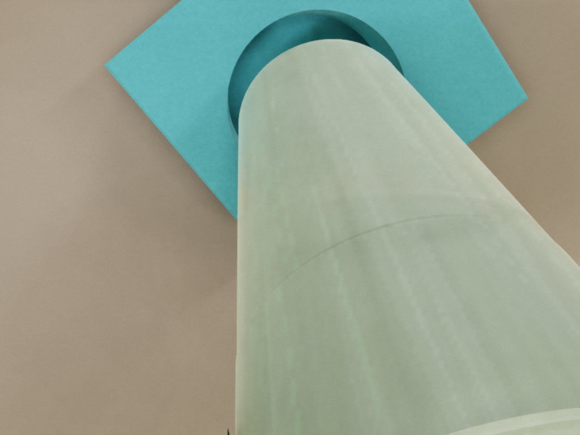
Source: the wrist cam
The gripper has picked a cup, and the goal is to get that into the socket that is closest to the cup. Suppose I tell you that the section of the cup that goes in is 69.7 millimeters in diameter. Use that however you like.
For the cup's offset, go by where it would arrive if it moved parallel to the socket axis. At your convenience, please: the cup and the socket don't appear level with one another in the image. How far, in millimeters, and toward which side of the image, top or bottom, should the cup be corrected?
Toward the top, 4.1 mm

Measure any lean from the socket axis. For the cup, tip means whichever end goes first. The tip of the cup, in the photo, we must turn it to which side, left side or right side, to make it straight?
right

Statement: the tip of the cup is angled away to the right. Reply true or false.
false

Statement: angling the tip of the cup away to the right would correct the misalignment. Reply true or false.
true

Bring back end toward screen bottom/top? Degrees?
Toward screen top, 22°

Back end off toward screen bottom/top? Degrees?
Toward screen bottom, 22°
